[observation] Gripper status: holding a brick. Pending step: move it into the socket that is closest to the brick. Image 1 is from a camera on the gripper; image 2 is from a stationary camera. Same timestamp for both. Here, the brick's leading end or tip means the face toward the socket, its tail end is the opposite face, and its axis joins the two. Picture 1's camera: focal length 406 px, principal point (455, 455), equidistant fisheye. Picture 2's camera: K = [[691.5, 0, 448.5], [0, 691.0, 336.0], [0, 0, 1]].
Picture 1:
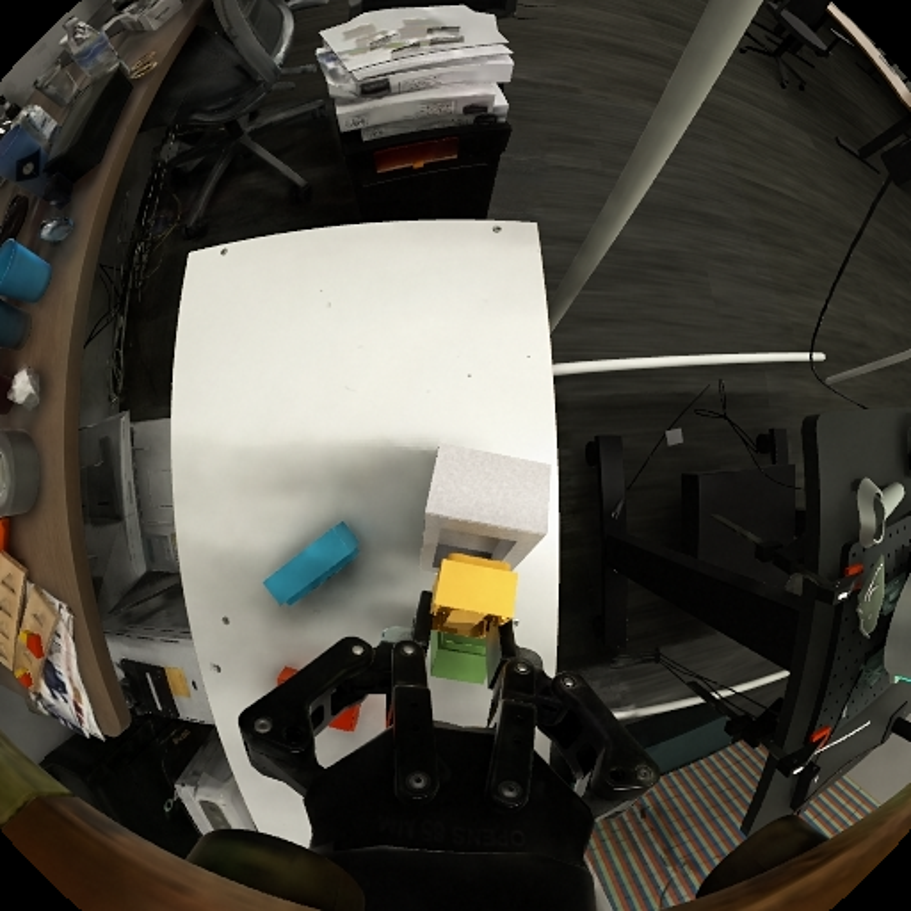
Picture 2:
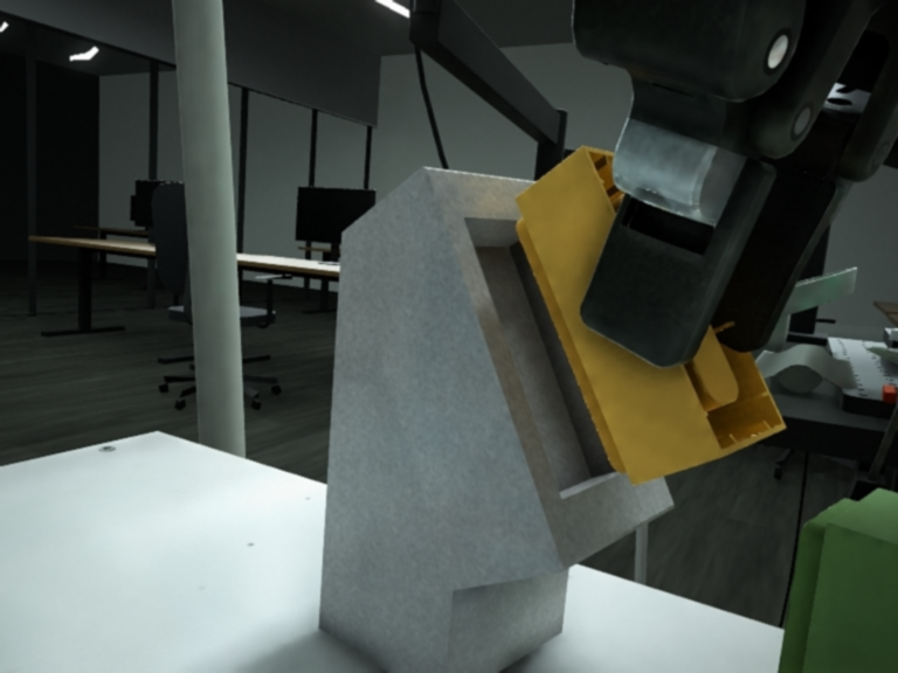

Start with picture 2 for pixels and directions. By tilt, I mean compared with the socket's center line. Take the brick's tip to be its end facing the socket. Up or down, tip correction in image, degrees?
Up 3.2°

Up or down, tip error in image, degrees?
Down 3.2°

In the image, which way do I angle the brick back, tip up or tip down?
Tip up

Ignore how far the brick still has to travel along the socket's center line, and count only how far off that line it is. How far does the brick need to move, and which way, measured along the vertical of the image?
2 mm toward the top

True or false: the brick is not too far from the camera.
False

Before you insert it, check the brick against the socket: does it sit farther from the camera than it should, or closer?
Farther

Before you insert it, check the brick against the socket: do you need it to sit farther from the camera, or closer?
Closer
